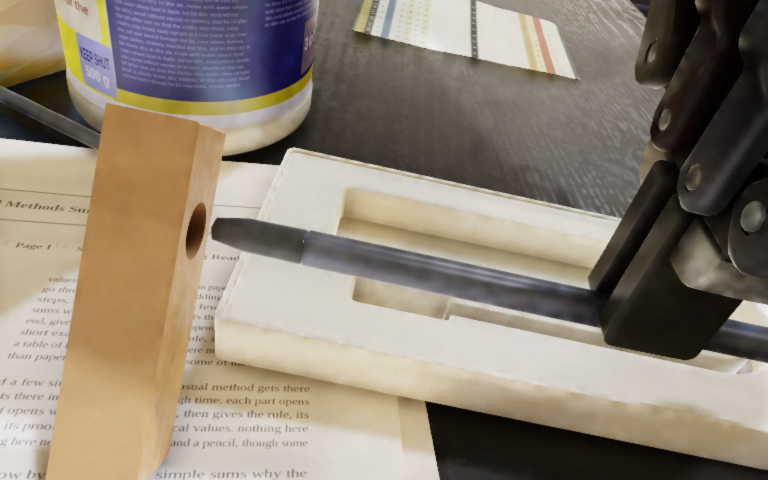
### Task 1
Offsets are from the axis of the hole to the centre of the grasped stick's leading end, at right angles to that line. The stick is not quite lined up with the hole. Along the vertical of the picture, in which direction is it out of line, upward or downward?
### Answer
Upward
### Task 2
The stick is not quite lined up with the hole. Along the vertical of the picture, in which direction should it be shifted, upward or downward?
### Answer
Downward
